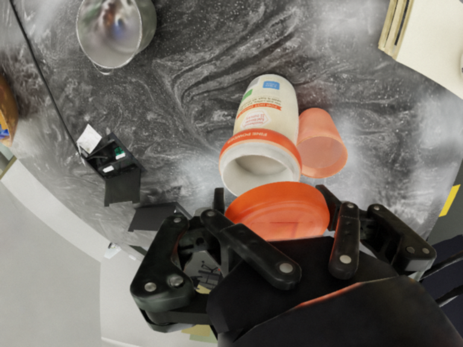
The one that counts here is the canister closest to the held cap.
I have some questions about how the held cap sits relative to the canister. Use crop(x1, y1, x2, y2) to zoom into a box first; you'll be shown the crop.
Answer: crop(150, 60, 370, 280)
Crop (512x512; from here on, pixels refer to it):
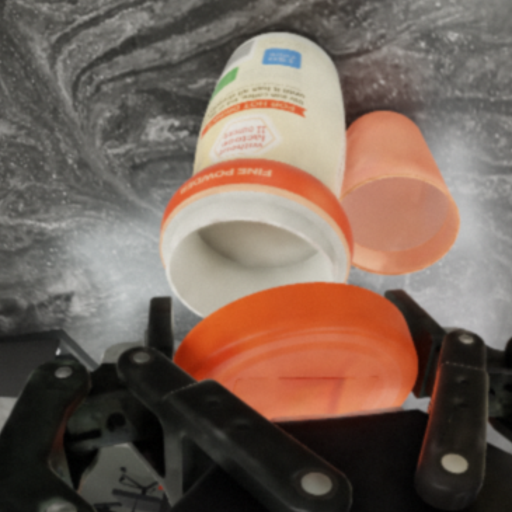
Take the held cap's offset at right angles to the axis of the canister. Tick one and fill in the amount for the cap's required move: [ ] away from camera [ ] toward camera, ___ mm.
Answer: Away from camera, 7 mm
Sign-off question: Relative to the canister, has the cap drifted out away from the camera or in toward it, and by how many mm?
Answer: In toward the camera, 7 mm
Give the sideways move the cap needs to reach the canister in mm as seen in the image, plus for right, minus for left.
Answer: -18 mm
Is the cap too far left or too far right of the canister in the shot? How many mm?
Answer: Right, 18 mm
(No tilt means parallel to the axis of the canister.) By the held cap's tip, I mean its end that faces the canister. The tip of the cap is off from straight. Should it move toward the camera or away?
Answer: toward
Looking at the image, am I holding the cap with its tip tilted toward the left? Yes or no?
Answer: Yes
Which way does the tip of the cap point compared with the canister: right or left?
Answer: Left
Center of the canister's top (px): (249, 282)
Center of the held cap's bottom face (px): (292, 367)
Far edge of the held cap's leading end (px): (280, 425)
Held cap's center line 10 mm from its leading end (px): (298, 394)
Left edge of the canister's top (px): (164, 271)
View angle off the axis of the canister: 49°
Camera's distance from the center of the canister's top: 18.0 cm
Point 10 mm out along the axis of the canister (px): (245, 303)
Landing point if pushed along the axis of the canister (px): (301, 276)
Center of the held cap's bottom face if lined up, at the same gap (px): (233, 370)
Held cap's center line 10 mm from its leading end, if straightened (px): (289, 395)
